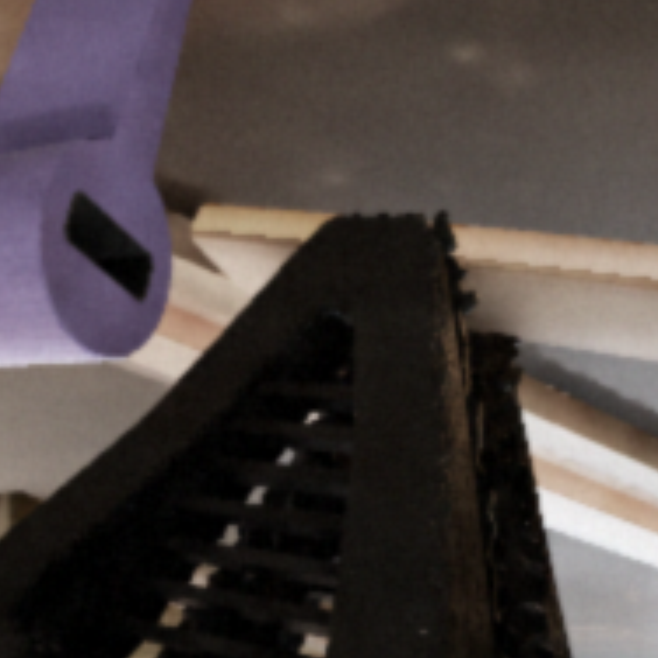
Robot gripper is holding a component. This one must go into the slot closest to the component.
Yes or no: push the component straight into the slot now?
No. Swing the component's tail end 9.4° up in the image and 9.7° away from the camera, pivoting on its leading end. Roll it 2.9° counterclockwise, as seen from its tail end. Shift the component 2.7 mm up in the image and 2.0 mm away from the camera. Then slide it straight in.
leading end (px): (230, 253)
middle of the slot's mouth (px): (111, 247)
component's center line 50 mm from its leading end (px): (570, 294)
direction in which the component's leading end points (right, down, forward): [-0.76, -0.13, 0.64]
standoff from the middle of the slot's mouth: 21.6 mm
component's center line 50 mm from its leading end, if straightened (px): (589, 219)
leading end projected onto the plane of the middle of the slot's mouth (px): (105, 266)
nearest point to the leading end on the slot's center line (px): (235, 233)
